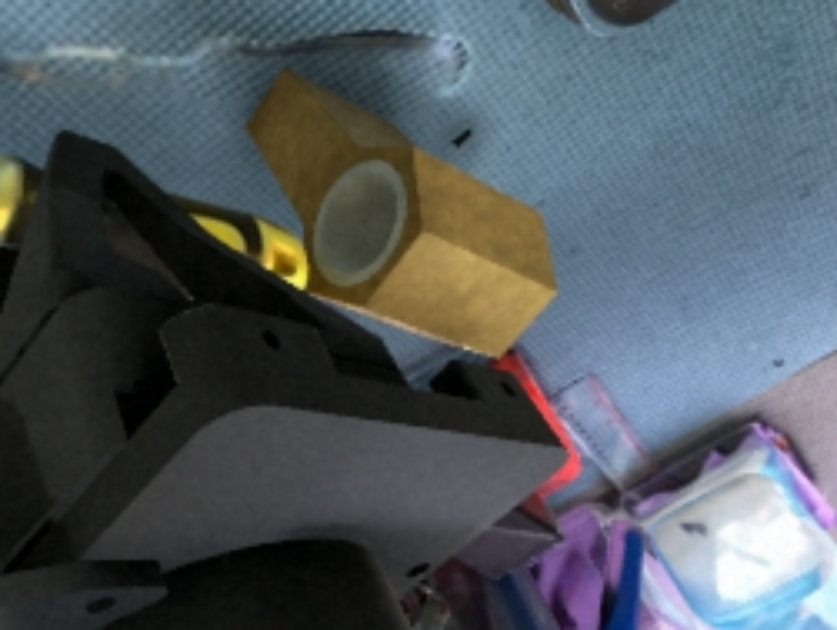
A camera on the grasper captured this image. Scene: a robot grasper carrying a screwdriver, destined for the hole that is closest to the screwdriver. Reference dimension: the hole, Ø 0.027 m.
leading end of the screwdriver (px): (292, 275)
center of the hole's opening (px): (357, 222)
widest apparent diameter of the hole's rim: 108 px
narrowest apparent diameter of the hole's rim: 69 px
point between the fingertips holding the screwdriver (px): (58, 182)
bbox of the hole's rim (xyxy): [320, 171, 397, 274]
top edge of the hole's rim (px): (377, 171)
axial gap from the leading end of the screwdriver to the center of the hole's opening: 2.8 mm
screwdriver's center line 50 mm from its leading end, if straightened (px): (125, 212)
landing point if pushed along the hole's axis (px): (300, 278)

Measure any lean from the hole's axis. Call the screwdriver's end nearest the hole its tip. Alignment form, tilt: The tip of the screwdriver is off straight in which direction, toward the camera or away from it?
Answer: The tip is off straight by 6.1° away from the camera.

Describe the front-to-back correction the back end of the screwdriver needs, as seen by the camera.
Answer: Leaning away from the camera

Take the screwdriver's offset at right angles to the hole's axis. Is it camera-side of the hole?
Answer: No.

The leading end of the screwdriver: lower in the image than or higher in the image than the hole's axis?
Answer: lower

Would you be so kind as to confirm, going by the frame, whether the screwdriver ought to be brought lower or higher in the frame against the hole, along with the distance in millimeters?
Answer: Higher, 18.5 mm
